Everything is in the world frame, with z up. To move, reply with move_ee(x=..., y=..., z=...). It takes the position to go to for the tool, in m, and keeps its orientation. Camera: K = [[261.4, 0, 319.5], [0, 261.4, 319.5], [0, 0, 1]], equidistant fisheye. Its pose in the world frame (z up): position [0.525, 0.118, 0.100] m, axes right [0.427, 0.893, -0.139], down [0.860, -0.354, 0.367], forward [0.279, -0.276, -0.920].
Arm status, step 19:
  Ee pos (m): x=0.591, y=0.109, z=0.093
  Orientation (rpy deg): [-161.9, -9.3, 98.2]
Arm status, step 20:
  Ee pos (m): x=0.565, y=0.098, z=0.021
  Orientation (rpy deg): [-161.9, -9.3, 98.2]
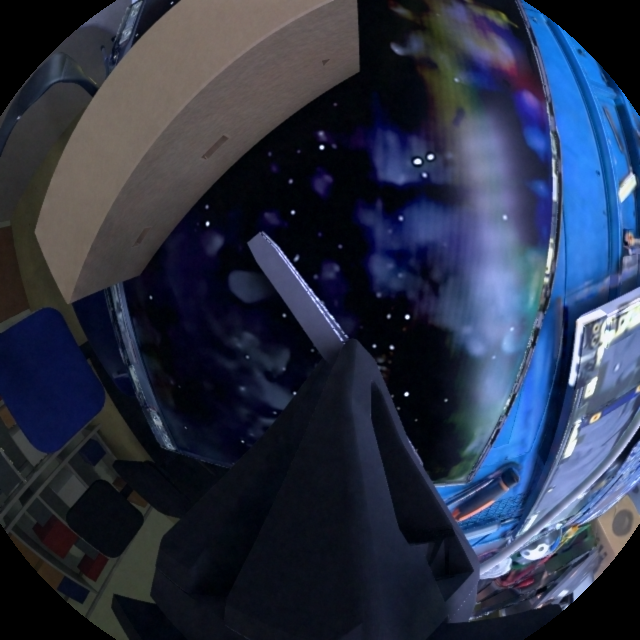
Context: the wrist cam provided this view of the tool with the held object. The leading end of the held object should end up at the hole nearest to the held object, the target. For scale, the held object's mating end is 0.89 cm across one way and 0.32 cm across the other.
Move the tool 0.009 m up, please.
move_ee(x=0.565, y=0.098, z=0.030)
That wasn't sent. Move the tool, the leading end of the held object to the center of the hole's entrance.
move_ee(x=0.534, y=0.100, z=0.023)
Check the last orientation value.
[-161.9, -9.3, 98.2]
